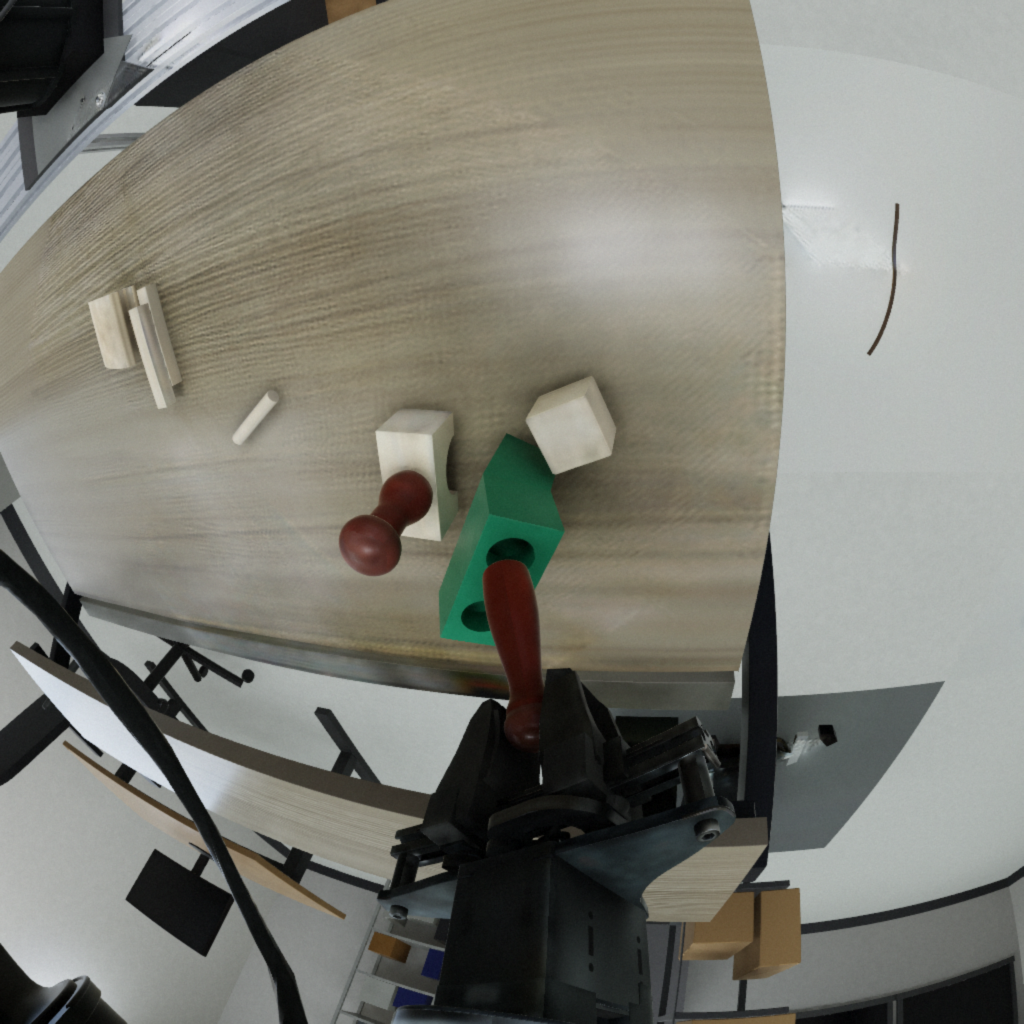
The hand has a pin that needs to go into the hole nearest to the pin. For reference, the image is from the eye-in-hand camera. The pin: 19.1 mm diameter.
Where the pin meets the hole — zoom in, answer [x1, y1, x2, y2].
[360, 490, 630, 760]
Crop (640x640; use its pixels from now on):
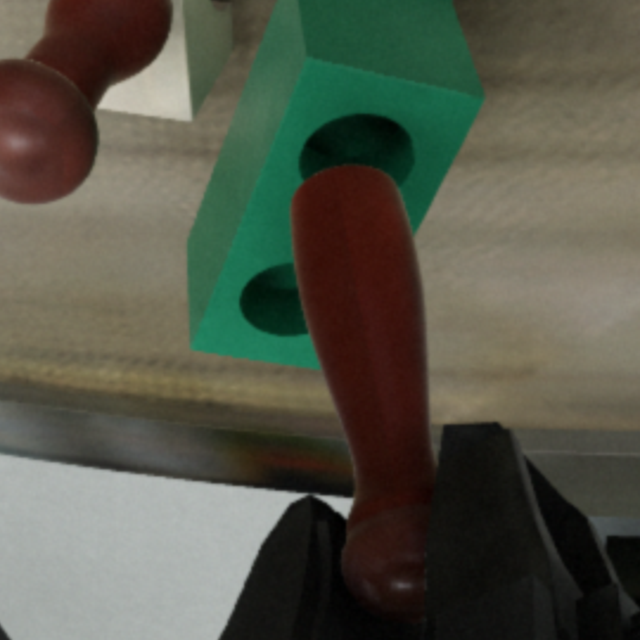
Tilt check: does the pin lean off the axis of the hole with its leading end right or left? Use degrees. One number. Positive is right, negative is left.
0
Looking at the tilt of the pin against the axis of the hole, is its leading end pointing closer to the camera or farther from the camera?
closer
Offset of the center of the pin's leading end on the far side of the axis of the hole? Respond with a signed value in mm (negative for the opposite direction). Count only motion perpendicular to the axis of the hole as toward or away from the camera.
-2
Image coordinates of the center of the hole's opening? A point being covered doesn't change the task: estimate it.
(357, 160)
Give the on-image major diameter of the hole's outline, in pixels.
117 px
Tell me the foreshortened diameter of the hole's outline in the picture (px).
89 px
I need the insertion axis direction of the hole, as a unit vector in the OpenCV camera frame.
[-0.13, -0.57, 0.81]
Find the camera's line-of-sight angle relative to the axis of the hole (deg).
40 degrees
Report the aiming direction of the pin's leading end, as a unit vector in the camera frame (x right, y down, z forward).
[-0.15, -0.66, 0.74]
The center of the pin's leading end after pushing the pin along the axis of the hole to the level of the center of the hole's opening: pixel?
(336, 154)
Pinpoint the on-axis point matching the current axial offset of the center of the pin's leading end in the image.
(366, 205)
